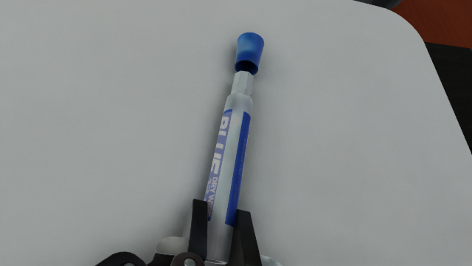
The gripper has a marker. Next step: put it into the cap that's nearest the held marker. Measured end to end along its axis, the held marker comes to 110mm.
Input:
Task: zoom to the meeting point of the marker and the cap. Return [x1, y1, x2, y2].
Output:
[190, 30, 290, 130]
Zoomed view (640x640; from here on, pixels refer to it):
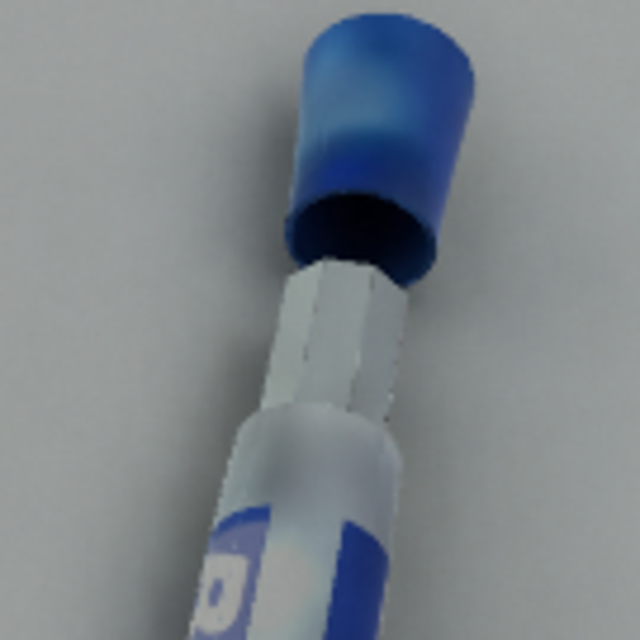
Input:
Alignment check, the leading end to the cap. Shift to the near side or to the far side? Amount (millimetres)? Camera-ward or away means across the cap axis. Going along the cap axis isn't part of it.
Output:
Near side, 0.2 mm
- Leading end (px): (346, 302)
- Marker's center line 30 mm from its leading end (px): (299, 550)
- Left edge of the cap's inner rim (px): (291, 230)
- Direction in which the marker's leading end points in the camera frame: [0.16, -0.86, 0.49]
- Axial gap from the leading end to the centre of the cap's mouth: 7.9 mm
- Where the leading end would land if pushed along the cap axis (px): (356, 243)
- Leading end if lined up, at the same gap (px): (350, 302)
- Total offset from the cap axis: 0.4 mm
